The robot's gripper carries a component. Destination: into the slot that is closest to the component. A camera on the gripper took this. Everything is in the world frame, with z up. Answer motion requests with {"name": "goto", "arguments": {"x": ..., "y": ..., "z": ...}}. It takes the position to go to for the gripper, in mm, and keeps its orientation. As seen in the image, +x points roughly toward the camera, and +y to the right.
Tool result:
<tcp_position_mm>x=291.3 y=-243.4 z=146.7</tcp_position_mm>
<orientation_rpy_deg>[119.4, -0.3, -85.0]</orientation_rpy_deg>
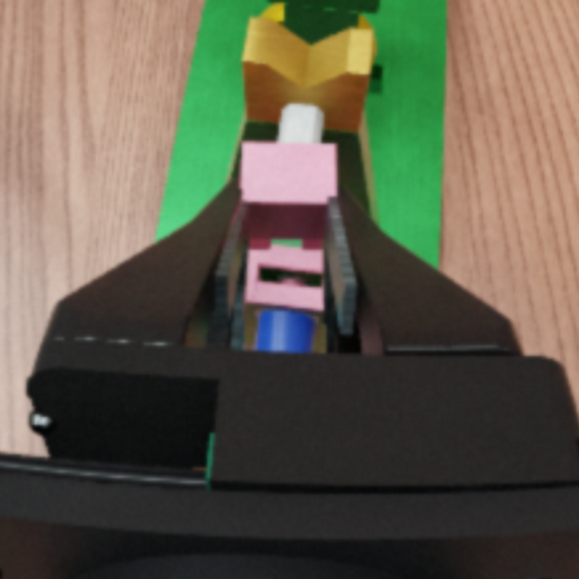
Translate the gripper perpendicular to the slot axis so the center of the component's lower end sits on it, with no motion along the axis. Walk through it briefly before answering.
Now at x=291.3 y=-243.4 z=146.7
Move by x=-6.9 y=1.1 z=0.0
x: 291.3 - 6.9 = 284.4
y: -243.4 + 1.1 = -242.3
z: 146.7 + 0.0 = 146.7
So: {"name": "goto", "arguments": {"x": 284.4, "y": -242.3, "z": 146.7}}

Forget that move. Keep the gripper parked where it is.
{"name": "goto", "arguments": {"x": 291.3, "y": -243.4, "z": 146.7}}
